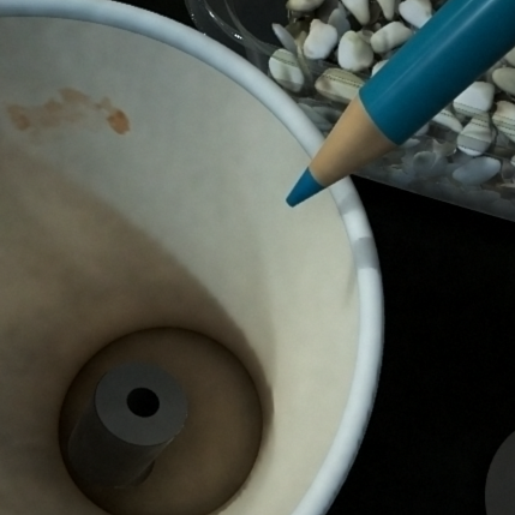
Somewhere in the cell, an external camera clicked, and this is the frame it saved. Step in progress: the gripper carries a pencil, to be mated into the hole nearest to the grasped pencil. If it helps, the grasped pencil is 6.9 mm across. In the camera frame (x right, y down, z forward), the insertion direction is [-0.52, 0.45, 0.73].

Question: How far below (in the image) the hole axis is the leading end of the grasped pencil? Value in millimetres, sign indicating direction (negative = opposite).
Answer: 9

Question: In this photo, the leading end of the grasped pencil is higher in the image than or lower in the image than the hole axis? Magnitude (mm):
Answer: Lower, 9 mm

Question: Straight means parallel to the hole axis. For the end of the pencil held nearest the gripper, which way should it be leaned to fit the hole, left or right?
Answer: left

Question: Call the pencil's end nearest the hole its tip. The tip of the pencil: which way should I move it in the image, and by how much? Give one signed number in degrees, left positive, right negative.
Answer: -13°

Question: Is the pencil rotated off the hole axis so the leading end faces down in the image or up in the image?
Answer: Down

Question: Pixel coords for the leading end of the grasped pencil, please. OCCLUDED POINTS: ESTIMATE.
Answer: (288, 204)

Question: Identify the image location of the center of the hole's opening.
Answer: (143, 402)

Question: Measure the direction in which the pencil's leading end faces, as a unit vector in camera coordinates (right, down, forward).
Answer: [-0.69, 0.44, 0.57]

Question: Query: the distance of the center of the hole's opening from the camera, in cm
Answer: 12.9 cm

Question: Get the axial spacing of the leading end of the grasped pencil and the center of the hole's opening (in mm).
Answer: 75 mm

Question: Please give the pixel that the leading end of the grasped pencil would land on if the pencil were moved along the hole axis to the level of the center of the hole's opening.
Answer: (122, 434)

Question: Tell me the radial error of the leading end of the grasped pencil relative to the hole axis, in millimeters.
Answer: 9 mm
